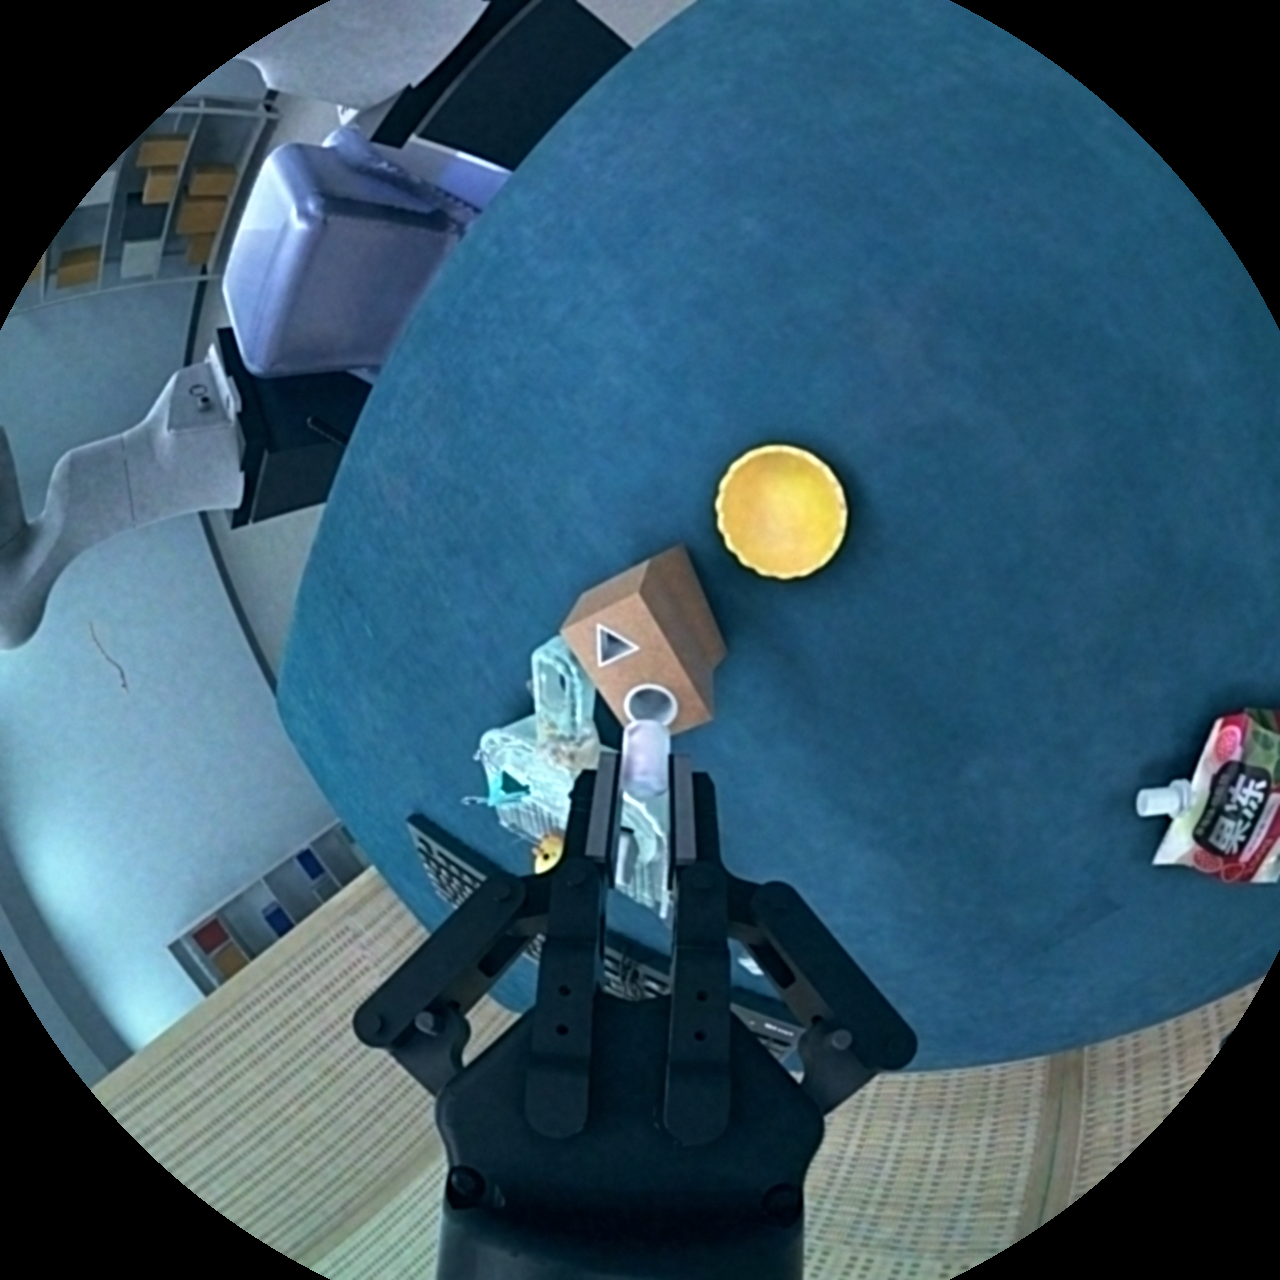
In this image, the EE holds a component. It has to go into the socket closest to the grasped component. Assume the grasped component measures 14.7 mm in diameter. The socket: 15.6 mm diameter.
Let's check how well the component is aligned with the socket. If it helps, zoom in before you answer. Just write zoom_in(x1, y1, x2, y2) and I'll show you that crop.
zoom_in(560, 650, 720, 810)
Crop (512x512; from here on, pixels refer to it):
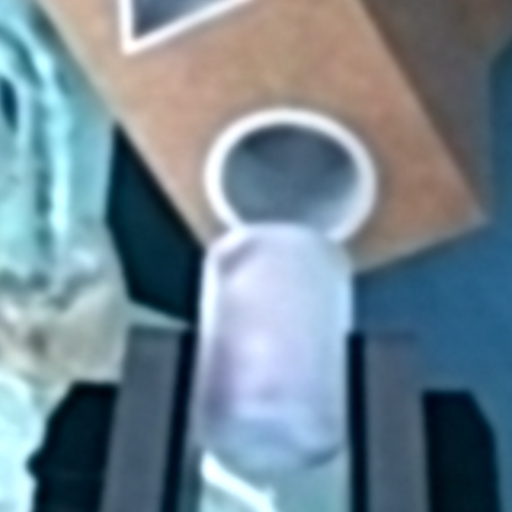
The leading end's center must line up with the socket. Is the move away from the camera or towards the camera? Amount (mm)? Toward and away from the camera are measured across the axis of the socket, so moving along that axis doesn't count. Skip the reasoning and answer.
Away, 0.1 mm
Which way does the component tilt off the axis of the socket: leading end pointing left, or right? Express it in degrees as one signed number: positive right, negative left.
-7
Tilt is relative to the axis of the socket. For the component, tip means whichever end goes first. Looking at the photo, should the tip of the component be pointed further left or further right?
It should be pointed further right.
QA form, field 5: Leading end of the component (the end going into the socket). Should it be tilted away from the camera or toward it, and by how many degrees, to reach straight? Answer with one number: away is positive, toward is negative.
22°
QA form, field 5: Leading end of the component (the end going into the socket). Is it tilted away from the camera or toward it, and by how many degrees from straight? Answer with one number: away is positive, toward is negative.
-22°
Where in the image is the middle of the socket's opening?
(290, 183)
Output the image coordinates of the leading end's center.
(278, 256)
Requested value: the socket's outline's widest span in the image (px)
143 px
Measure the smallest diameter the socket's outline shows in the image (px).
117 px
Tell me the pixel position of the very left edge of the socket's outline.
(219, 170)
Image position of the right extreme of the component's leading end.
(351, 261)
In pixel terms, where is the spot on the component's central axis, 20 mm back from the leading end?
(271, 434)
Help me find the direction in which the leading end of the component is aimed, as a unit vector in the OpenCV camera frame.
[0.04, -0.75, 0.66]
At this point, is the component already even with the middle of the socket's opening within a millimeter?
No
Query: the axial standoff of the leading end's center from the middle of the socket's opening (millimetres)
13.5 mm
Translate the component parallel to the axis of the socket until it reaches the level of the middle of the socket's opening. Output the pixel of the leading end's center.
(291, 182)
